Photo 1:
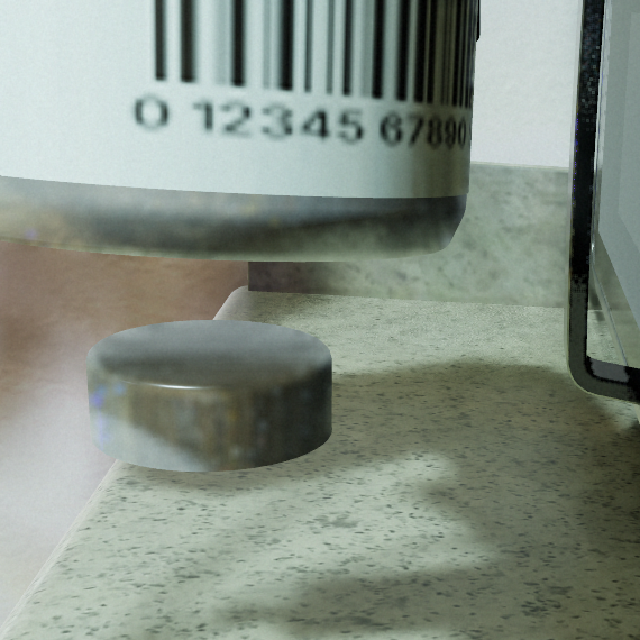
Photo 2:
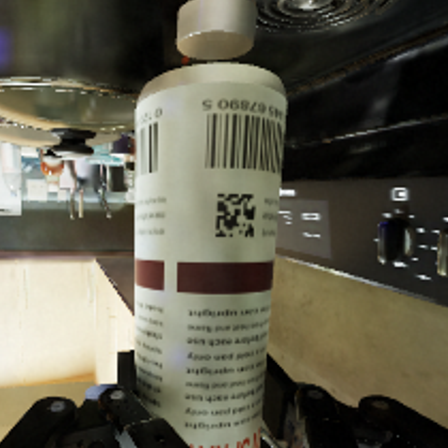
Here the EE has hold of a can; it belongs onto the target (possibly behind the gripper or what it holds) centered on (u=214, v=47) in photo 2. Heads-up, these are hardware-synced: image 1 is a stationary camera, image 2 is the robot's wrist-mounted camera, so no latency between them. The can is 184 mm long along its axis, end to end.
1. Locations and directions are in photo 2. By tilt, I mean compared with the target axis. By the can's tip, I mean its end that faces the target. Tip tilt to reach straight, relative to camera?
5.6° toward the camera.

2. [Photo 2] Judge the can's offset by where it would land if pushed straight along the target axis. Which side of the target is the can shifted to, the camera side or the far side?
The far side, 3 mm.

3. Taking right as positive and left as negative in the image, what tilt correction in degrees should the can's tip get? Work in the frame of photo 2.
2.4°

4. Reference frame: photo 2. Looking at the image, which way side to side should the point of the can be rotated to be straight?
Right

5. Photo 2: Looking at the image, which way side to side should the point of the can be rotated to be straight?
Right
